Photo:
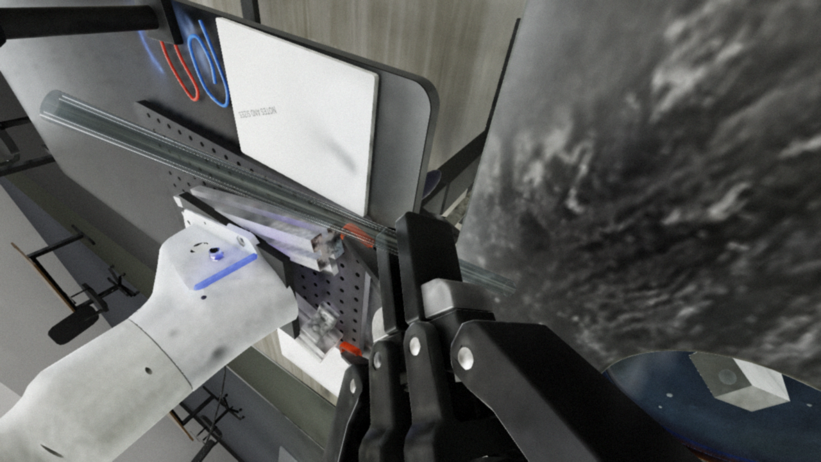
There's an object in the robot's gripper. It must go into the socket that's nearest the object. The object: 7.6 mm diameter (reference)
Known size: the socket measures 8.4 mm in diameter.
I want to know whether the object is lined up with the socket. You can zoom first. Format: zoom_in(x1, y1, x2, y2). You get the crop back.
zoom_in(410, 52, 820, 462)
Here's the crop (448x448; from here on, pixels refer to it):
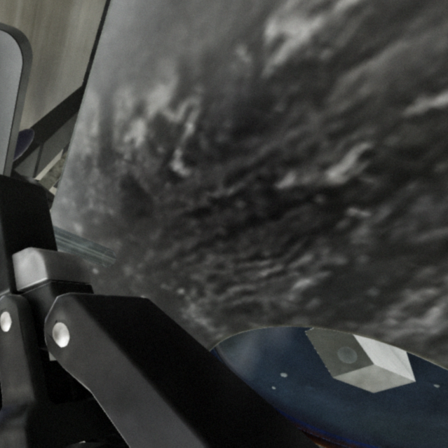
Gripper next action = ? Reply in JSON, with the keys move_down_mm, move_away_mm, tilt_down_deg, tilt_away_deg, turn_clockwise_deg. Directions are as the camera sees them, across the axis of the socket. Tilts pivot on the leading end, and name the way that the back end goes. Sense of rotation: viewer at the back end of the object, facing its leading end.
{"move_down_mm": -0.8, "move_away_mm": -0.2, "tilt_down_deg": 0, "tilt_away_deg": 7, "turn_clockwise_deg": 0}
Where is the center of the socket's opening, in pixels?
[347, 355]
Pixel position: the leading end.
[109, 258]
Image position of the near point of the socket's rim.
[356, 359]
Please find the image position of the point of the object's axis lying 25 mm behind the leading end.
[61, 239]
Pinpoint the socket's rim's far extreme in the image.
[337, 351]
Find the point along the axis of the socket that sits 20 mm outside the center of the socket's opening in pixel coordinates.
[325, 346]
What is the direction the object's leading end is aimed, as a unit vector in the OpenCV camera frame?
[0.82, 0.35, 0.44]
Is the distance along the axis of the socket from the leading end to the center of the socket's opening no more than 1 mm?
No
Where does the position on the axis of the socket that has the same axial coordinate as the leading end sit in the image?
[110, 257]
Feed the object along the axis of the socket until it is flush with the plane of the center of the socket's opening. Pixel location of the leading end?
[346, 356]
